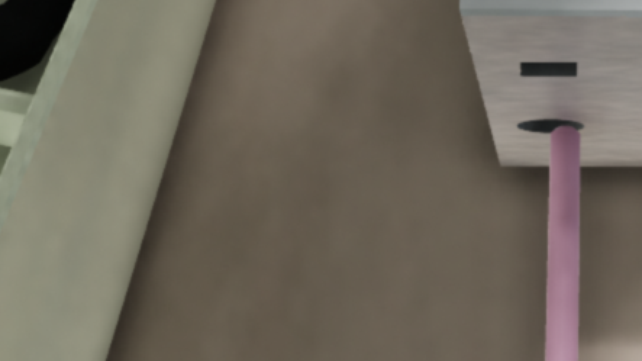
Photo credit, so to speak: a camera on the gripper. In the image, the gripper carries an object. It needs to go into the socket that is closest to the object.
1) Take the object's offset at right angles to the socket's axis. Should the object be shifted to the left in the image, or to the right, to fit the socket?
It should be shifted to the left.

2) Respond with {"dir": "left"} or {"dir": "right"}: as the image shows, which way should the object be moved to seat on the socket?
{"dir": "left"}

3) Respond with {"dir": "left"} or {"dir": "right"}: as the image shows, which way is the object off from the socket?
{"dir": "right"}

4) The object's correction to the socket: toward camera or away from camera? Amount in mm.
Away from camera, 4 mm.

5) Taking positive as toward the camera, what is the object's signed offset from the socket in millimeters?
+4 mm

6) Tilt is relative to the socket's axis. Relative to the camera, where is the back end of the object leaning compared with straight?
Toward the camera

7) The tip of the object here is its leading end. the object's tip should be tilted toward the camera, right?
yes
